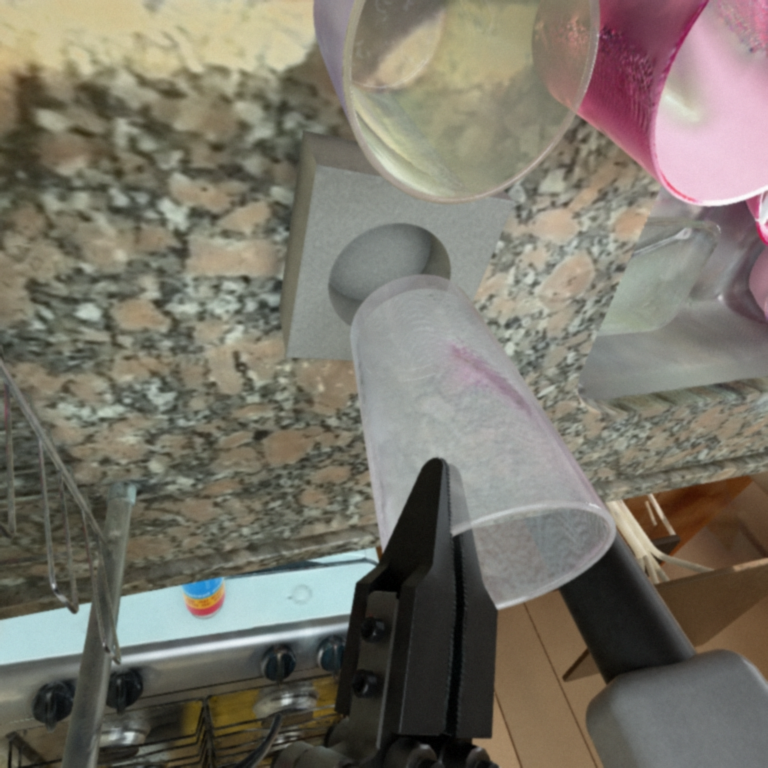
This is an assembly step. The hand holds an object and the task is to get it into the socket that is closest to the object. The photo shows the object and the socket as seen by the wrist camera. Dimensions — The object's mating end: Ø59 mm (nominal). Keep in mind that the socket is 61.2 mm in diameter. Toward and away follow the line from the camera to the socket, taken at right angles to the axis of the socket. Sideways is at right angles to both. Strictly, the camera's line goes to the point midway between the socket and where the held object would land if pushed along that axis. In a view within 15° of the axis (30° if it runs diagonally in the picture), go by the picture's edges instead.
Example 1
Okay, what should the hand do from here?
Swing the object's back end 3 deg right, pivoting on its leading end. Shift the object 2.6 mm towards the camera. Then slide it straight in.

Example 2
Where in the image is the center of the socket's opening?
(390, 283)

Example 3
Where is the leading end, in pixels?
(411, 325)

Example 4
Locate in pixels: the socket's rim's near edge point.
(366, 230)

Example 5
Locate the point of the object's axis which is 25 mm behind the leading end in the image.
(425, 363)

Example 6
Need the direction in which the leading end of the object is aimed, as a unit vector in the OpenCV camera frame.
[-0.20, -0.70, 0.69]

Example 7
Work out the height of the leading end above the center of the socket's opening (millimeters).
32.6

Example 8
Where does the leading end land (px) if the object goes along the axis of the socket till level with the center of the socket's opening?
(393, 287)
